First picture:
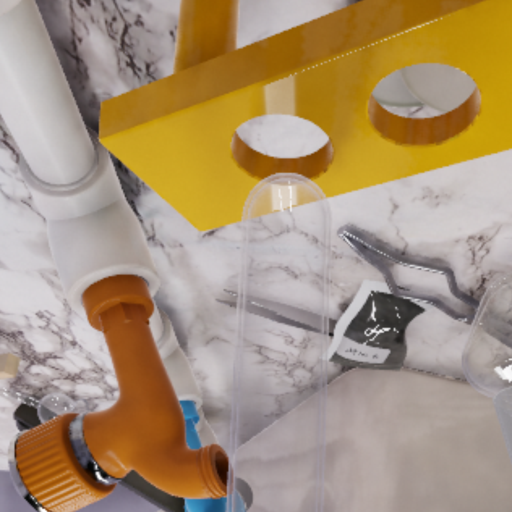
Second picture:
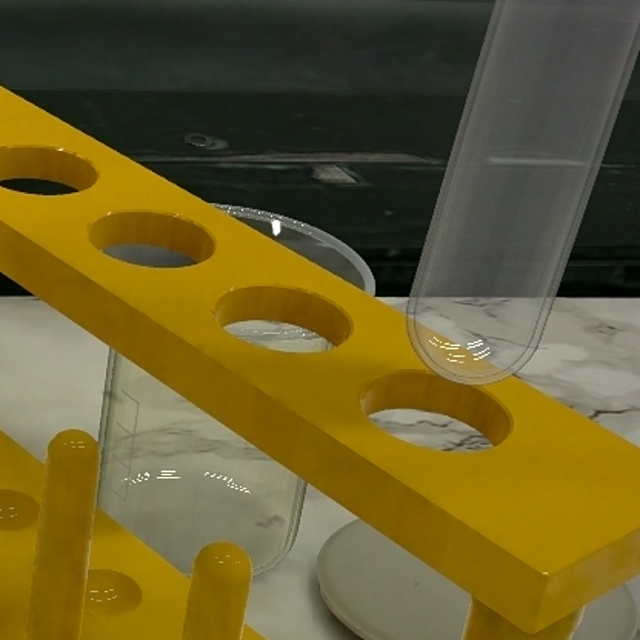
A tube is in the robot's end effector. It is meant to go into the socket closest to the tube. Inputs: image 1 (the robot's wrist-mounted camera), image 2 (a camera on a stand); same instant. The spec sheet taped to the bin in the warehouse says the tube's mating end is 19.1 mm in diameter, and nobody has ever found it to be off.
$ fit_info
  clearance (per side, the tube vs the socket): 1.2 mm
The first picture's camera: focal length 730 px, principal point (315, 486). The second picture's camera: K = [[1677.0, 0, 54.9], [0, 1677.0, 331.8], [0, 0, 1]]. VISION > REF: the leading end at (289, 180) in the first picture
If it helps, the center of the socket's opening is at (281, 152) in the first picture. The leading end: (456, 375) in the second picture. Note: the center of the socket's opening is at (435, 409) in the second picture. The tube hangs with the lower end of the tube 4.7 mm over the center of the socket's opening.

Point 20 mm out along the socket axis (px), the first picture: (277, 234)
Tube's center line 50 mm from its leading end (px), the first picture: (279, 400)
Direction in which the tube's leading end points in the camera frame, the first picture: [0.03, -0.99, 0.16]
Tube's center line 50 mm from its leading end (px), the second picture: (557, 55)
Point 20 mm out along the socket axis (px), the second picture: (463, 289)
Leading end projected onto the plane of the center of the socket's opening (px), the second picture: (449, 402)
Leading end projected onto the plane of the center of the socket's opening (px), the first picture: (289, 161)
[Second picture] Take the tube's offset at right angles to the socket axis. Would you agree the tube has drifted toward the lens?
No
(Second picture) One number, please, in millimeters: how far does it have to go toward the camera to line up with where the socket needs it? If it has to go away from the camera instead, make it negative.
+3.0 mm
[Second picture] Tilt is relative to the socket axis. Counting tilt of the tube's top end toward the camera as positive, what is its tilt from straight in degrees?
-2°
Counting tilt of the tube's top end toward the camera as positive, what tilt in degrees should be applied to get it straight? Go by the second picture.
2°
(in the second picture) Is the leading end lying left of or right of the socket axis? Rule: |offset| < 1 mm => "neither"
Right
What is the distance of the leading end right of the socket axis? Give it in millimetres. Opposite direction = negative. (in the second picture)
1.8
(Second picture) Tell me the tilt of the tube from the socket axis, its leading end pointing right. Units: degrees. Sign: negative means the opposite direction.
-3
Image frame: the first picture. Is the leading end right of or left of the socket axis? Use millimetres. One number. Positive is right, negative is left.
1.9
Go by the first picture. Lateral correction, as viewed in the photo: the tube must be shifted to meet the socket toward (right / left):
Left
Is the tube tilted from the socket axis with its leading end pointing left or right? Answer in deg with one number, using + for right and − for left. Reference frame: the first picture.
0
